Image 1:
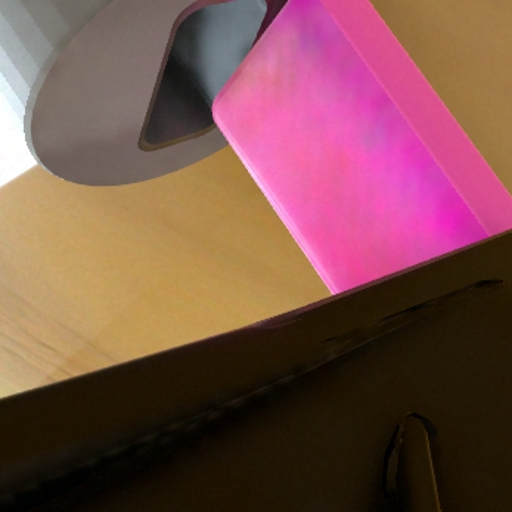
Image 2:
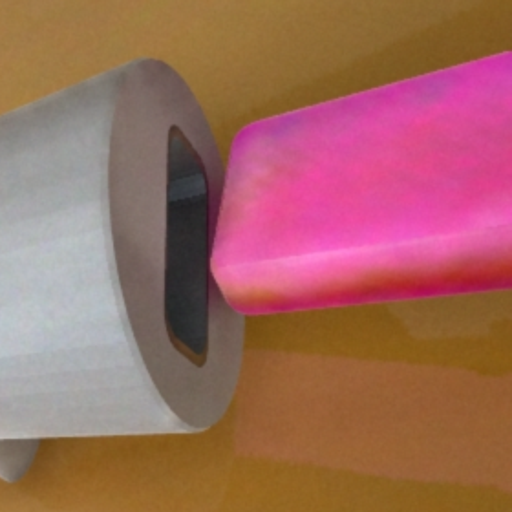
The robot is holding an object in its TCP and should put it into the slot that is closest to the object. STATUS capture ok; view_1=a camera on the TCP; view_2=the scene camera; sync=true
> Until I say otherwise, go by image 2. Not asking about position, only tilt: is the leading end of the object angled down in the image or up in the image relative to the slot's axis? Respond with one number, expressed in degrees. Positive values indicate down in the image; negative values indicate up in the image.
-2
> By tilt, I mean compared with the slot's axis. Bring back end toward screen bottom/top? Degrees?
Toward screen top, 2°
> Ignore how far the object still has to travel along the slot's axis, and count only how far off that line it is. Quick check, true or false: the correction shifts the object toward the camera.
True
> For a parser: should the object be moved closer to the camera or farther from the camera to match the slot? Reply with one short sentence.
It should be moved closer to the camera.
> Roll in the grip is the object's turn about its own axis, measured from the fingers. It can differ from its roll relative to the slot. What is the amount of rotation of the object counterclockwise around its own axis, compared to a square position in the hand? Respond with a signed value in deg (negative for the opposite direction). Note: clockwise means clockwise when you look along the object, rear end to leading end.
-7
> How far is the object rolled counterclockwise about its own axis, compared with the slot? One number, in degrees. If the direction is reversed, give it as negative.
-15
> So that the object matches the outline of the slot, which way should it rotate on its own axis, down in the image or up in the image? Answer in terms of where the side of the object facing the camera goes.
Down
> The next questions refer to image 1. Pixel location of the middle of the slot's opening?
[203, 76]
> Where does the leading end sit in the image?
[275, 43]
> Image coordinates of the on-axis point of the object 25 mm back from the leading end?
[395, 214]
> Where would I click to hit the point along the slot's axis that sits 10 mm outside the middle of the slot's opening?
[250, 141]
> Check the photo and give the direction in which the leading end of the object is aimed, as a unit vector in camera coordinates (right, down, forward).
[-0.57, -0.81, 0.11]
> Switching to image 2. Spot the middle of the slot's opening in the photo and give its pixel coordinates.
[188, 245]
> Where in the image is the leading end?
[228, 221]
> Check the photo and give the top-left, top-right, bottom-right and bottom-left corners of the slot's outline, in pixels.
[170, 126], [207, 176], [205, 362], [166, 328]
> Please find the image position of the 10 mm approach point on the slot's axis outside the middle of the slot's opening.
[294, 223]
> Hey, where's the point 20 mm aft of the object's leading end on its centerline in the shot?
[457, 178]
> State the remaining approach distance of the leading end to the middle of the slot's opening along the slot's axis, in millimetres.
2 mm
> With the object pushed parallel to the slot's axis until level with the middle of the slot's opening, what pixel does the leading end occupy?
[210, 226]
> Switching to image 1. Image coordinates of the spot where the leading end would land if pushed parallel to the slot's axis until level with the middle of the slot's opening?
[265, 30]
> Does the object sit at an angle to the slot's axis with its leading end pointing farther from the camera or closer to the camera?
Closer
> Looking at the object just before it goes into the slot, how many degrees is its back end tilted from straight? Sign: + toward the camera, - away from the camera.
-2°
